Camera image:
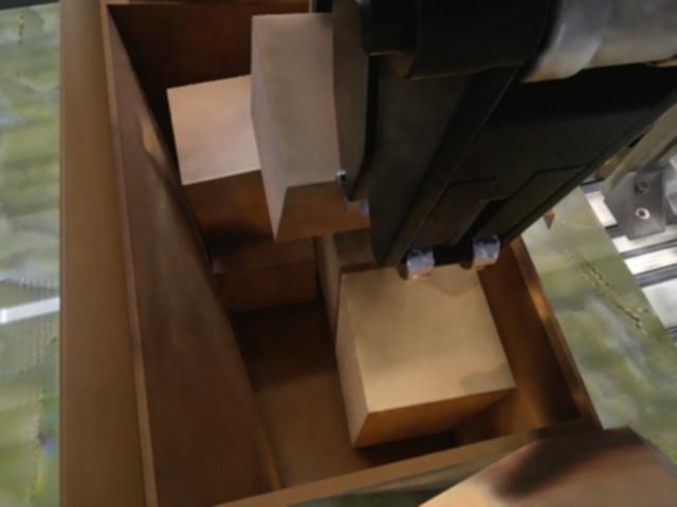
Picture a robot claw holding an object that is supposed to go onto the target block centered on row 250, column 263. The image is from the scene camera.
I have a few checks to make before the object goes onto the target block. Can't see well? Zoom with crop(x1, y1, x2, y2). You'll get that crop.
crop(140, 20, 510, 390)
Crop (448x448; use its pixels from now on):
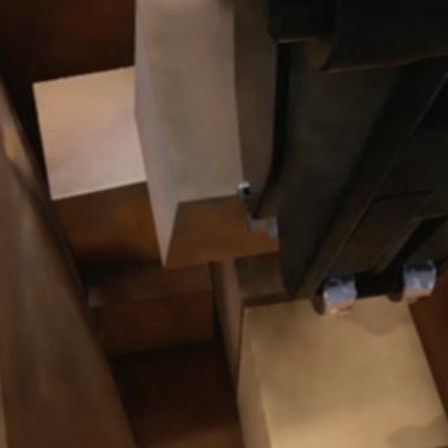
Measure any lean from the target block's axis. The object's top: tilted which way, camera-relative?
Toward the camera.
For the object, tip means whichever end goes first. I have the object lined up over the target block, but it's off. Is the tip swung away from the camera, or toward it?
Away from the camera.
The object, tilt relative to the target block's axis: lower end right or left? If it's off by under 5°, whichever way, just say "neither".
Left
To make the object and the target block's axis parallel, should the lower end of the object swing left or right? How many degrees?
Right, 9°
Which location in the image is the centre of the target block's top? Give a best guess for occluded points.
(149, 279)
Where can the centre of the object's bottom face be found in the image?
(228, 179)
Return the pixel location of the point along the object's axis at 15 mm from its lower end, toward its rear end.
(237, 159)
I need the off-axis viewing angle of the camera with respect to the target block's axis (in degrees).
30°
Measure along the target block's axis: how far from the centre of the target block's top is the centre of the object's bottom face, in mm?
65 mm
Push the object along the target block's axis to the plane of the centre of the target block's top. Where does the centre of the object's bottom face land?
(226, 272)
